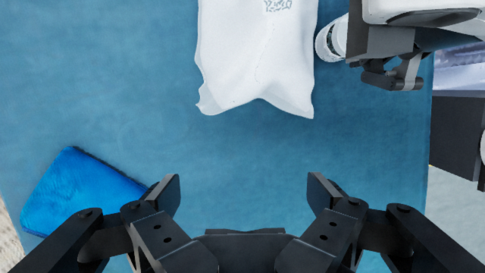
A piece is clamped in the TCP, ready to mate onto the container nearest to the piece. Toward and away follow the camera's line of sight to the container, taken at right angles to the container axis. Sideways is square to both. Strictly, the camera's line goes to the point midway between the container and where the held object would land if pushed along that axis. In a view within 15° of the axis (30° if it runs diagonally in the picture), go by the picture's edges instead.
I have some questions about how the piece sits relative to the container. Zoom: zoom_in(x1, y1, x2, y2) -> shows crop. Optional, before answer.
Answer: zoom_in(290, 0, 390, 100)
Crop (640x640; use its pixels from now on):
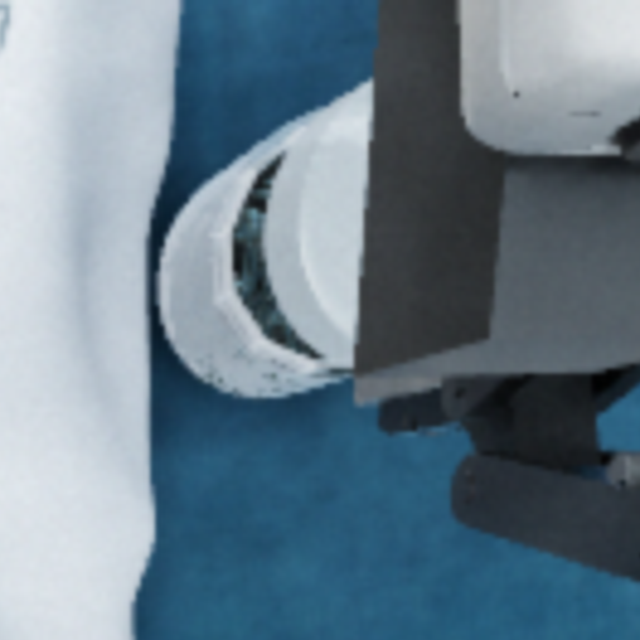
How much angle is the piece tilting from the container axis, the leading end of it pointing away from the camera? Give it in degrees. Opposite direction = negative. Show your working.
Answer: Leading end at (392, 229)
10 mm back along its center line: (424, 216)
If it were straight, that would be at (418, 216)
The difference has a component of 5.8 px further from the camera
At about 5.48 px/mm, that's 5.8 / 5.48 = 1.1 mm
Its rear end leans asin(1.1 / 10) = 6° that way, so its leading end points nearer to the camera
Answer: -6
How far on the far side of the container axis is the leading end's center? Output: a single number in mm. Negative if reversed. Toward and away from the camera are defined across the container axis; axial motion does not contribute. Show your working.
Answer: Leading end at (392, 229), container at (340, 244)
Gap along the axis ≈ 3.4 mm
Pushed straight on, it lands at (383, 233)
Its miss has a component of 44.7 px further from the camera
Scale that way ≈ 5.2 px/mm
Offset = 44.7 / 5.2 = 8.6 mm
Answer: 8.6
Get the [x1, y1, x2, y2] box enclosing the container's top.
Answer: [225, 119, 456, 365]
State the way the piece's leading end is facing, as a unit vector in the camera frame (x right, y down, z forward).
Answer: [-0.13, -0.21, 0.97]
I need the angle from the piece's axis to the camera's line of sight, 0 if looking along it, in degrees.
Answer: 34
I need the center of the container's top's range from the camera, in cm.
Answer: 33.4 cm
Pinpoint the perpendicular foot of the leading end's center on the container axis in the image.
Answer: (348, 240)
